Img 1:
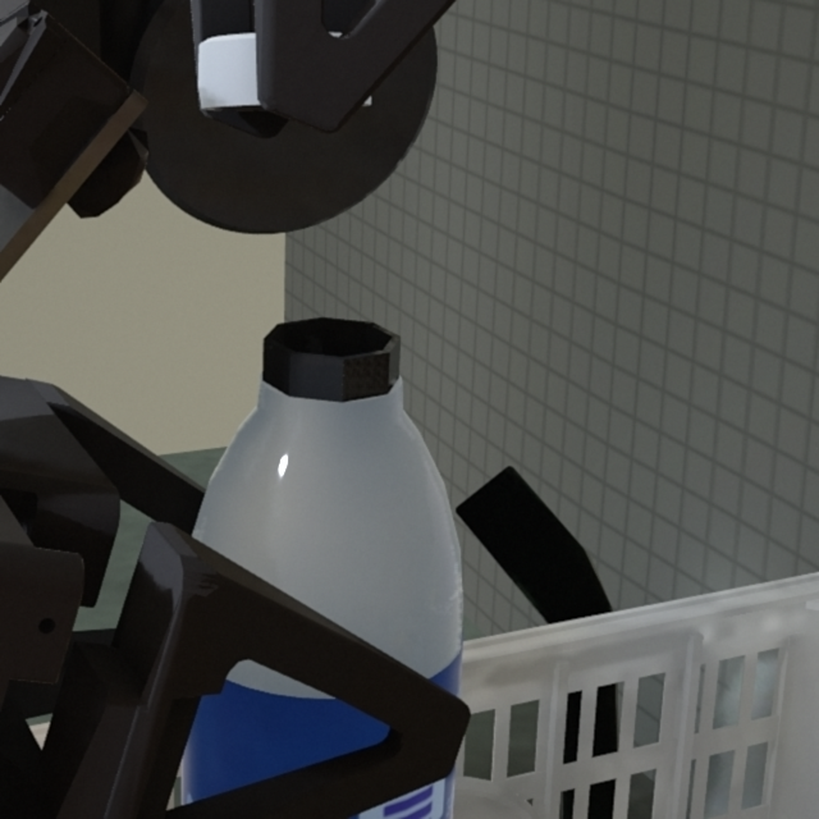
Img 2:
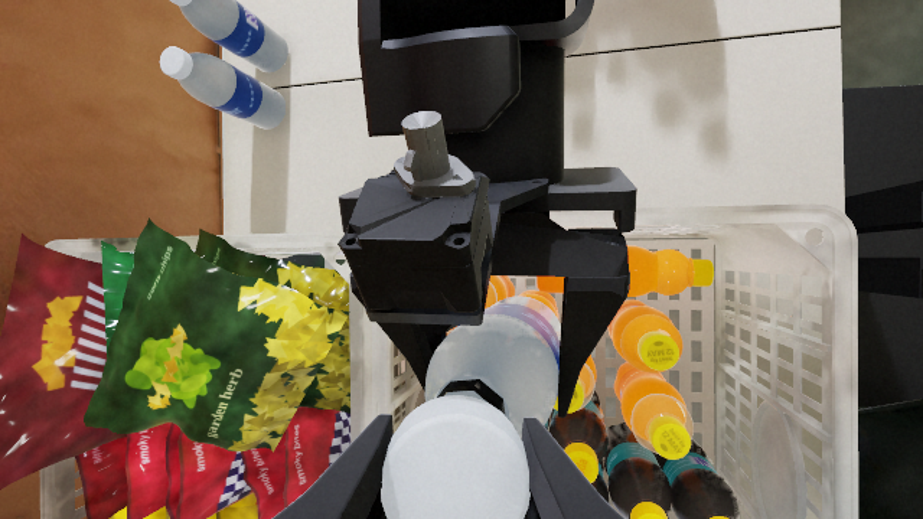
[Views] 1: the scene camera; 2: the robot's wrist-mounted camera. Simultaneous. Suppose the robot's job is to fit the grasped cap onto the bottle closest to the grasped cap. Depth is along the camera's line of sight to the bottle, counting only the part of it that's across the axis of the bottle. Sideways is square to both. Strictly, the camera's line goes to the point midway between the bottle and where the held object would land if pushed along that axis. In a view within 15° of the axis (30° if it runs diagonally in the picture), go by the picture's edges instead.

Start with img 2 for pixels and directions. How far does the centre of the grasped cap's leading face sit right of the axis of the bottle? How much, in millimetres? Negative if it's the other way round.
+2.9
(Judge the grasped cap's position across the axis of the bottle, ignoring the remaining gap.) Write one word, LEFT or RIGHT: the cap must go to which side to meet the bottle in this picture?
LEFT
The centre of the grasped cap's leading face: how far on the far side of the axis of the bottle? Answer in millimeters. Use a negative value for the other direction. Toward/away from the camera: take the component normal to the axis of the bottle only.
-9.1
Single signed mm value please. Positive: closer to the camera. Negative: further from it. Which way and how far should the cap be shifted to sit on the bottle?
-9.1
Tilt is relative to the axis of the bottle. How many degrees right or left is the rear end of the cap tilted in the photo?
12° right.
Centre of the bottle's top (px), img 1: (331, 336)
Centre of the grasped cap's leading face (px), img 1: (286, 106)
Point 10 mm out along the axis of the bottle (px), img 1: (332, 283)
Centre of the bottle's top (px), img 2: (464, 424)
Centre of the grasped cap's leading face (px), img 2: (456, 461)
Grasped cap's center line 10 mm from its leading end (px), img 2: (455, 485)
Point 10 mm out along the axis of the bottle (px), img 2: (457, 436)
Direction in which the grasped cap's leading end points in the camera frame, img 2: [0.01, -0.04, 1.00]
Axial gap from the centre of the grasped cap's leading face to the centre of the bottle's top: 40.7 mm
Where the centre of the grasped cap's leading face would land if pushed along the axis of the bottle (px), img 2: (487, 405)
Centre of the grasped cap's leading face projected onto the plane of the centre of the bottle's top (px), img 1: (284, 329)
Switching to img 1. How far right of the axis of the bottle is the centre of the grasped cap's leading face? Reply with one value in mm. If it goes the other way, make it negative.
-8.7
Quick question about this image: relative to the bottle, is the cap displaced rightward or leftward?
It's displaced leftward.
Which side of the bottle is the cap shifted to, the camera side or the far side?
The far side, 4.0 mm.
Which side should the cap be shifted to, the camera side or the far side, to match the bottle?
The camera side, 4.0 mm.
